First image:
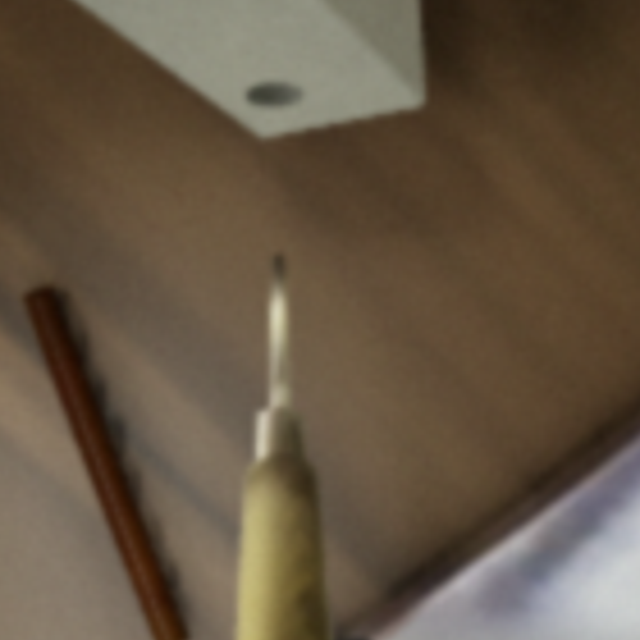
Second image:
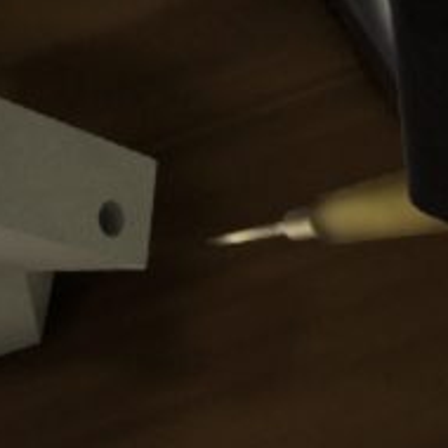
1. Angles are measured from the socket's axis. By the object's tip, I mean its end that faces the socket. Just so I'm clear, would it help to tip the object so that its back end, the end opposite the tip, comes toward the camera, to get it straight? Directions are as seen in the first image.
No
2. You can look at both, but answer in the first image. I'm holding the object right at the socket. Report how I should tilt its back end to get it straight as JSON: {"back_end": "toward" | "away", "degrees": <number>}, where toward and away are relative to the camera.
{"back_end": "away", "degrees": 11}
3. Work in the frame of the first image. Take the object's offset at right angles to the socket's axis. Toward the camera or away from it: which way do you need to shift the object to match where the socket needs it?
Toward
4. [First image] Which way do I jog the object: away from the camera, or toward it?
toward
